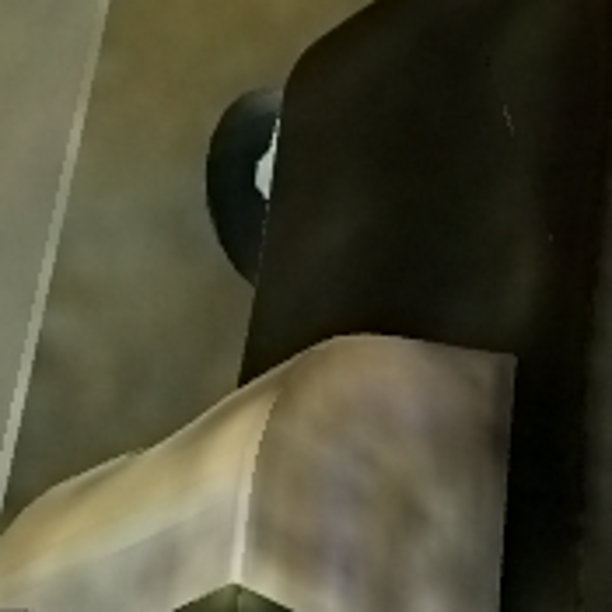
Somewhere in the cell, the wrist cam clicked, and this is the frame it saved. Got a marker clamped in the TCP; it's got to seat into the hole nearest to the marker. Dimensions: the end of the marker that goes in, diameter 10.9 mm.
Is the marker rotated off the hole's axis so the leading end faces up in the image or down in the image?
up
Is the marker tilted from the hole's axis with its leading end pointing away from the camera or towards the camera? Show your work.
Leading end at (266, 178)
10 mm back along its center line: (369, 160)
If it were straight, that would be at (384, 144)
The difference has a component of 17.4 px towards the camera
At about 11.46 px/mm, that's 17.4 / 11.46 = 1.5 mm
Its rear end leans asin(1.5 / 10) = 9° that way, so its leading end points away from the camera
Final answer: away
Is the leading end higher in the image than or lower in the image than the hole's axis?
higher
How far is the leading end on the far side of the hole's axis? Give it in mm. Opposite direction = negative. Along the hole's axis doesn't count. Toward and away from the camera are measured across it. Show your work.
Leading end at (266, 178), hole at (285, 192)
Gap along the axis ≈ 2.4 mm
Pushed straight in, it lands at (239, 185)
Its miss has a component of 43.4 px towards the camera
Scale that way ≈ 11.41 px/mm
Offset = 43.4 / 11.41 = 3.8 mm
Final answer: -3.8
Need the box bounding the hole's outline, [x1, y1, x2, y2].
[205, 85, 360, 302]
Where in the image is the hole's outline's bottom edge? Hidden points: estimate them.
(311, 300)
